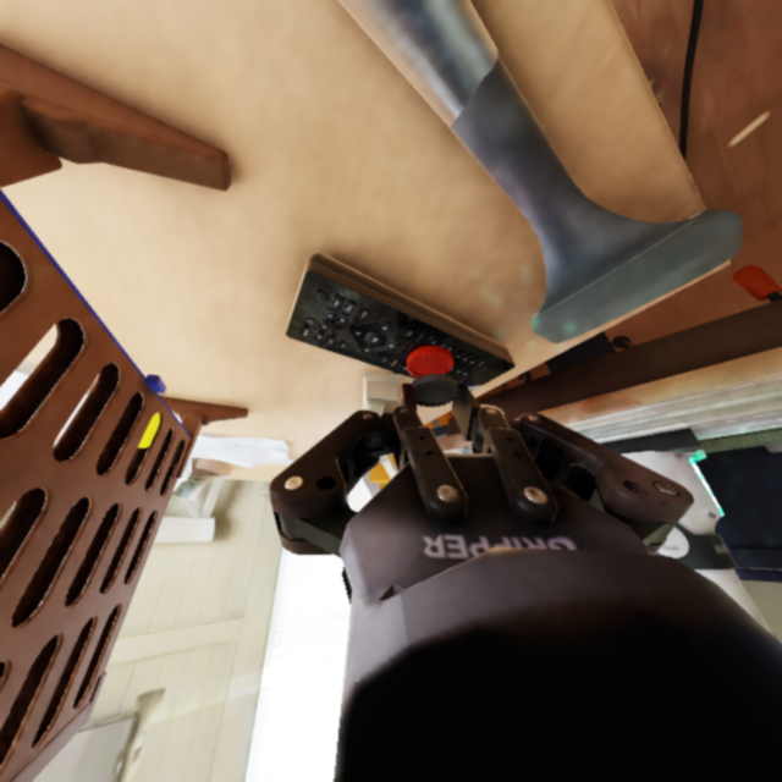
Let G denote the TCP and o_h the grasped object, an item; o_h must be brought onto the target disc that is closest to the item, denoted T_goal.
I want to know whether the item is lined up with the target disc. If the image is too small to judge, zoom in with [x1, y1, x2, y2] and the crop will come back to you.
[360, 300, 490, 430]
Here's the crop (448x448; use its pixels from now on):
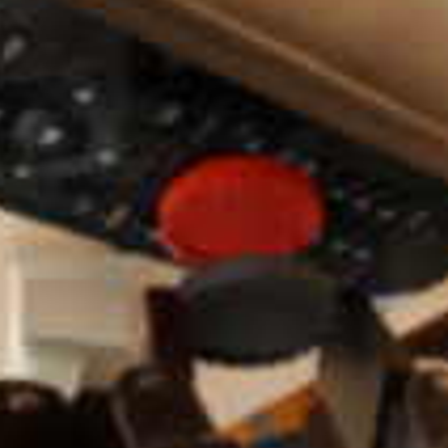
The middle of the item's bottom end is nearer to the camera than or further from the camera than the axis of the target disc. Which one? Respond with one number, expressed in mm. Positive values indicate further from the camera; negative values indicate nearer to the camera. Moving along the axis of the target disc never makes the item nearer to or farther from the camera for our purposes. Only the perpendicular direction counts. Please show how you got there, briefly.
Leading end at (250, 301), target disc at (240, 229)
Gap along the axis ≈ 17.2 mm
Pushed straight on, it lands at (242, 229)
Its miss has a component of 0.7 px further from the camera
Scale that way ≈ 2.74 px/mm
Offset = 0.7 / 2.74 = 0.3 mm
Answer: 0.3
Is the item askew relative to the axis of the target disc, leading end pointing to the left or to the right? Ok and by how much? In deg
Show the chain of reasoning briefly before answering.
Leading end at (250, 301)
10 mm back along its center line: (255, 345)
If it were straight, that would be at (256, 346)
The difference has a component of 0.8 px to the left
At about 5.33 px/mm, that's 0.8 / 5.33 = 0.2 mm
Its tail end leans asin(0.2 / 10) = 1° that way, so its leading end points to the right
Answer: right, 1°
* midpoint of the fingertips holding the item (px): (247, 330)
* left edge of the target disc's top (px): (161, 239)
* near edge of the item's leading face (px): (245, 251)
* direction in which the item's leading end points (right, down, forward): [0.01, -0.84, 0.55]
